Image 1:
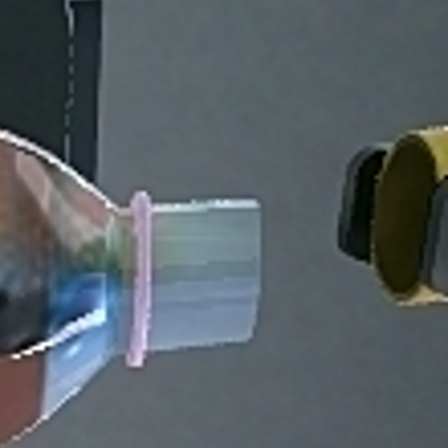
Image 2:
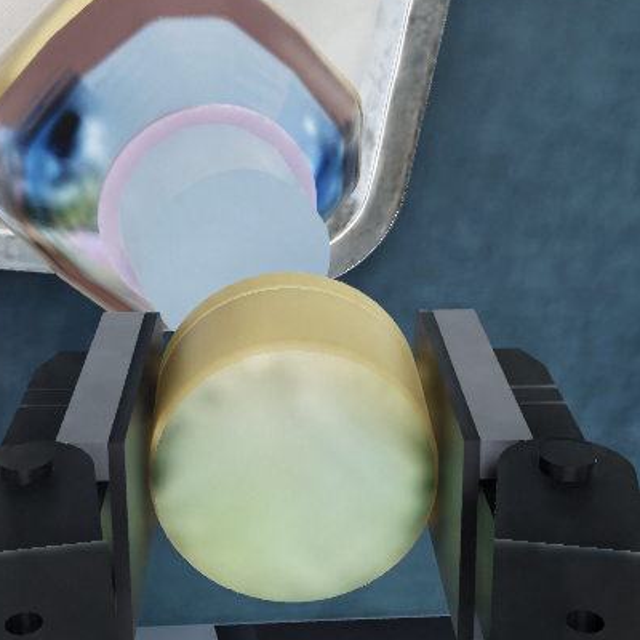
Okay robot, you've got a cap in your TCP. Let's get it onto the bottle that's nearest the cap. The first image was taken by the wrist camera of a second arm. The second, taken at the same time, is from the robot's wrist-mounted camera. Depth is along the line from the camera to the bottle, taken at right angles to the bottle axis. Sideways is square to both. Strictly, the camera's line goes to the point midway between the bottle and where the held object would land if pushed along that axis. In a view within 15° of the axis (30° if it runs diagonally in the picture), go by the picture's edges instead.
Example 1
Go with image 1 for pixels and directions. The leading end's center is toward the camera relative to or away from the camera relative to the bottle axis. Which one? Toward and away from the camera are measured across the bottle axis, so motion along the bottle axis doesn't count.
toward

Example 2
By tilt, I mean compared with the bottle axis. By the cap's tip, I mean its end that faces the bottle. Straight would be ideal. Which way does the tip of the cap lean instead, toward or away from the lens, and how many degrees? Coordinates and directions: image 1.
Toward the lens, 13°

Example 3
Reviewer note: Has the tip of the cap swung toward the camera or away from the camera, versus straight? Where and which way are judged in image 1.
The tip has swung 13° toward the camera.
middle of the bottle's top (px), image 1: (252, 269)
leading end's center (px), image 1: (404, 218)
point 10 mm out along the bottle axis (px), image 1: (310, 264)
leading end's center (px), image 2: (287, 393)
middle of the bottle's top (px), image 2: (236, 261)
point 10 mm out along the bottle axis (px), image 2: (252, 289)
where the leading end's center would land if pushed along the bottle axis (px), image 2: (245, 310)
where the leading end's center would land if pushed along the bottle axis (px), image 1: (255, 231)
